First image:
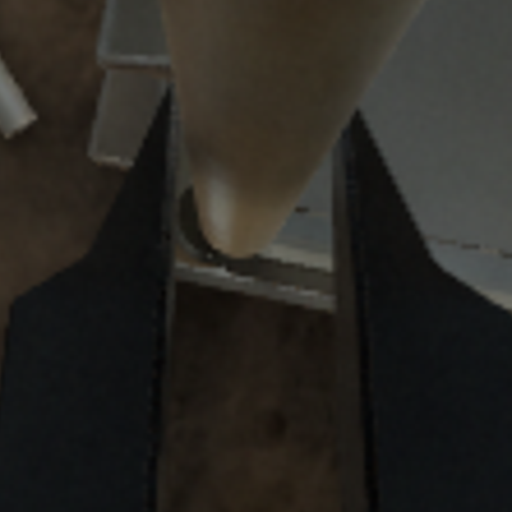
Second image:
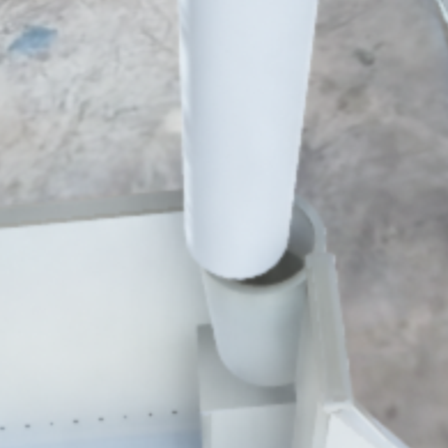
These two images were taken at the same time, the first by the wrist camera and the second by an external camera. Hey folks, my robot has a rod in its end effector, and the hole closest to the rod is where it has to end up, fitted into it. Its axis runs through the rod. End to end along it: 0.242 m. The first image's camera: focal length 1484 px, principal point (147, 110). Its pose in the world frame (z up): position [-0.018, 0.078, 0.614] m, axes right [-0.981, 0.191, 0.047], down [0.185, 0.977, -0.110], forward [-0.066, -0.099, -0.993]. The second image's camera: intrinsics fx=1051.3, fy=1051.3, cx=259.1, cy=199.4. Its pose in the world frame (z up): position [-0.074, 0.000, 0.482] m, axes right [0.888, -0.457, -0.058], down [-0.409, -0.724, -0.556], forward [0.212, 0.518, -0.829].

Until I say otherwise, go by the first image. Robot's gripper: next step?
Swing the rod's tail end 5.4 degrees right, pivoting on its leading end. Move the rod 3.3 mm left. Then push it straight in.
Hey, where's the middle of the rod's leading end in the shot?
(240, 215)
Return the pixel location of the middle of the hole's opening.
(220, 213)
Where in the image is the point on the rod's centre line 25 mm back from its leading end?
(242, 203)
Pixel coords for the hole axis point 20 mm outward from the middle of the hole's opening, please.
(232, 208)
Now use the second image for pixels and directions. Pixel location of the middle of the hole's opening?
(261, 238)
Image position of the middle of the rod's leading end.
(236, 235)
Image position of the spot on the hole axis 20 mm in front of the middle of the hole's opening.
(252, 154)
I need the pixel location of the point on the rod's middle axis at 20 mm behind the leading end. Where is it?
(240, 150)
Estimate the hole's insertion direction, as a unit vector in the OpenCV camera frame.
[0.06, 0.56, 0.83]
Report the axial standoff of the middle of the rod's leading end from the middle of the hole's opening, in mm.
2.0
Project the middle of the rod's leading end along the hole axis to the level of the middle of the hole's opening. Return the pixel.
(238, 242)
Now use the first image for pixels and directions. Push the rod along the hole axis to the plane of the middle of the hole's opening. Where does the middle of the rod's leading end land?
(239, 216)
